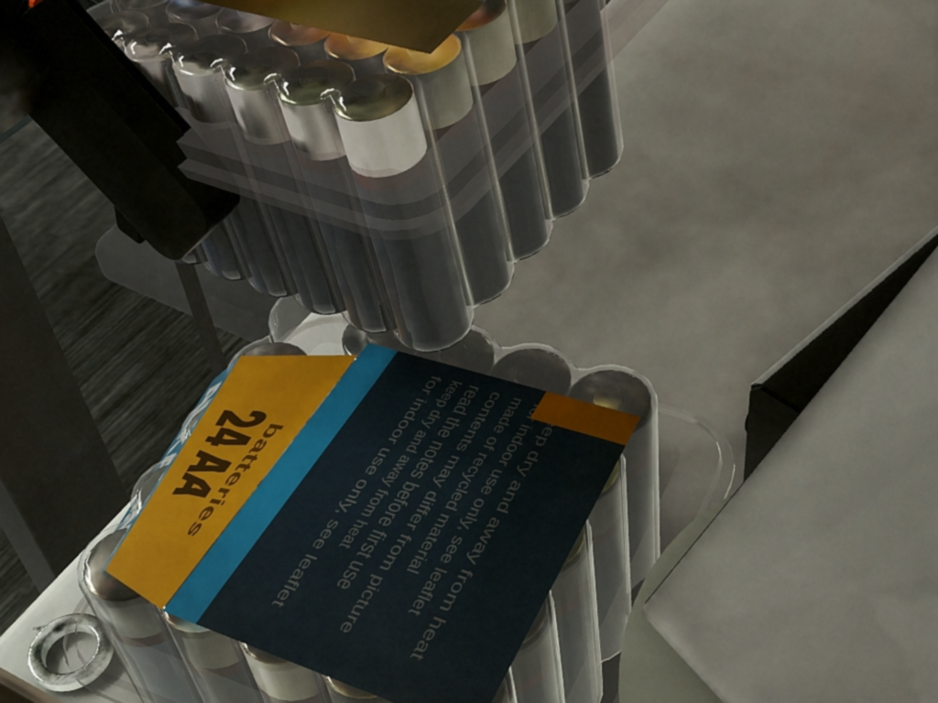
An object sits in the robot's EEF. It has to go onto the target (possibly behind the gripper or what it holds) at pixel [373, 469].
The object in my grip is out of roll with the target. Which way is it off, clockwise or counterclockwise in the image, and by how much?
Clockwise, by 9°.
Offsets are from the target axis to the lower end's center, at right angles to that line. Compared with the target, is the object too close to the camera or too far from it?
Too far
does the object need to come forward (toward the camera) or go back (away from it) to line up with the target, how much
forward, 33.7 mm
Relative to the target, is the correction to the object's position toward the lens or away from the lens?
Toward the lens
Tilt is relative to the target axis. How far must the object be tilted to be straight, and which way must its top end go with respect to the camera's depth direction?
3 degrees, top end toward the camera
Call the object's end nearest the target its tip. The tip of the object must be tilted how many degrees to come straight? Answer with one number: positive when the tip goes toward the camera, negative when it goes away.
-3°
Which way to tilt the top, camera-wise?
Toward the camera.
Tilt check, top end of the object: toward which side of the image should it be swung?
Right
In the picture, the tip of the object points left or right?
right
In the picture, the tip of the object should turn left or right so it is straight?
left
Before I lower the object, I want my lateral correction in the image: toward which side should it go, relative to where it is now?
The left.
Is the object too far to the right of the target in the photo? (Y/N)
Y
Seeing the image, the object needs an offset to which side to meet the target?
The left
